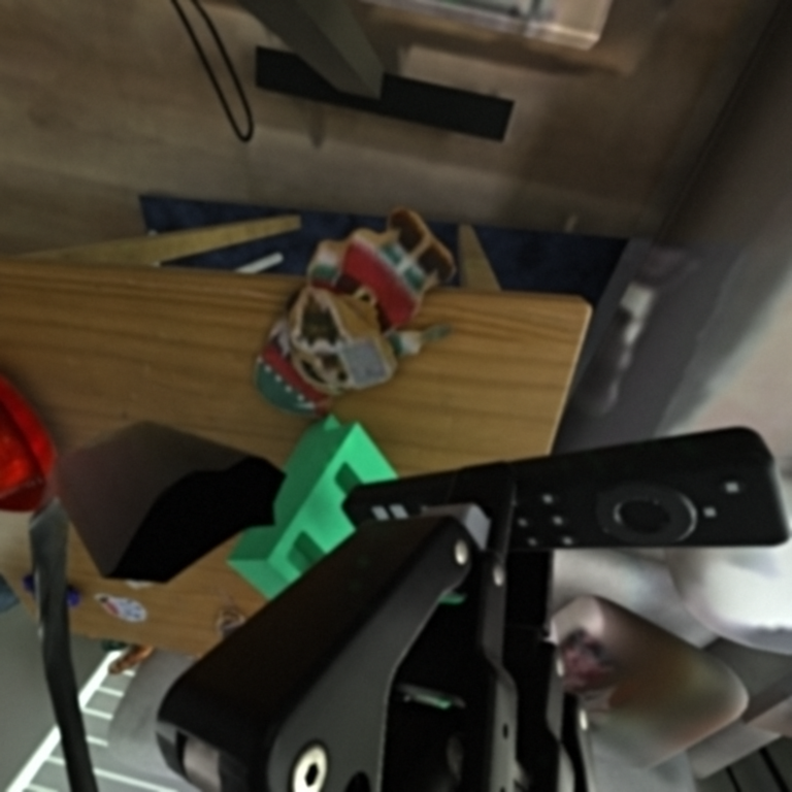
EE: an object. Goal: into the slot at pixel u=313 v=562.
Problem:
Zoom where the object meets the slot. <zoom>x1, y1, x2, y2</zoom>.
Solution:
<zoom>190, 322, 660, 792</zoom>
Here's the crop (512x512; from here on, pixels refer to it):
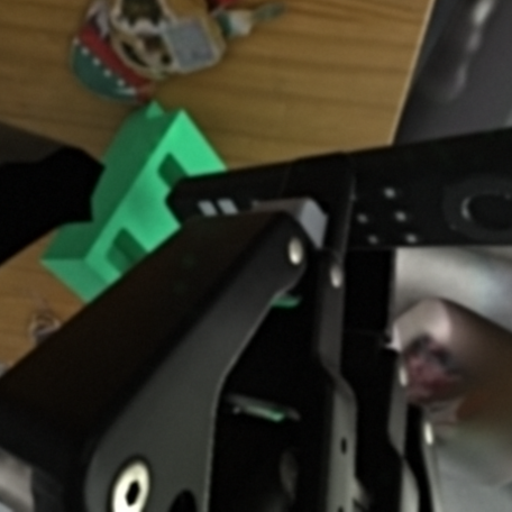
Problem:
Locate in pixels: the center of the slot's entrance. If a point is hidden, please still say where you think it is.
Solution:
(135, 262)
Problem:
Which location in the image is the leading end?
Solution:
(185, 213)
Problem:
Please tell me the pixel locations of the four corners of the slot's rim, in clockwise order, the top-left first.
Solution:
(122, 224), (163, 267), (147, 300), (102, 256)
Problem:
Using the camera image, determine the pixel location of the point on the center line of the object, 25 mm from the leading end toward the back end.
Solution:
(228, 210)
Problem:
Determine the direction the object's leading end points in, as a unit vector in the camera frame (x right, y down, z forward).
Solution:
[-0.78, 0.25, 0.57]
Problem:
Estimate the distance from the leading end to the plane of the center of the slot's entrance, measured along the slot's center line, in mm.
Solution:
26.6
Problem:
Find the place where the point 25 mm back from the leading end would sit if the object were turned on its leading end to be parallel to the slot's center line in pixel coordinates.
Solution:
(228, 209)
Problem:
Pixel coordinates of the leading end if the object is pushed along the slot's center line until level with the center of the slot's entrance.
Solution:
(145, 217)
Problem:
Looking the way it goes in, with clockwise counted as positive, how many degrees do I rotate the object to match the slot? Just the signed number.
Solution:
-7
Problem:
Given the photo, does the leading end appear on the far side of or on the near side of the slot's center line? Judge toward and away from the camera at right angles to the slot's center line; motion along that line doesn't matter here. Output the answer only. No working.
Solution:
far side
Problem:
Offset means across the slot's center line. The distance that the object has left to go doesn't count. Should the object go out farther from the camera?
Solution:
No
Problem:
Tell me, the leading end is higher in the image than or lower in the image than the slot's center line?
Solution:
higher
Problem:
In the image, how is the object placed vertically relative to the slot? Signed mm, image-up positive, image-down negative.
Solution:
+19.8 mm
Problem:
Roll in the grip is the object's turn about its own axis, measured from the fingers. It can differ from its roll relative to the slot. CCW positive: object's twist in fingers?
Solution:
-6°
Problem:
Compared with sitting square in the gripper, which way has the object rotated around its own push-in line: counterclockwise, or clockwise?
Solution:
It has rotated clockwise, by 6 degrees.
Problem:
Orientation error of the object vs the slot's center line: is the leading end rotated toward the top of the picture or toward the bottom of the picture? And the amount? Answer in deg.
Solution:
1° up
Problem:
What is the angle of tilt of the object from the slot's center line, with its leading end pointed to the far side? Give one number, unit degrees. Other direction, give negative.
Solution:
1
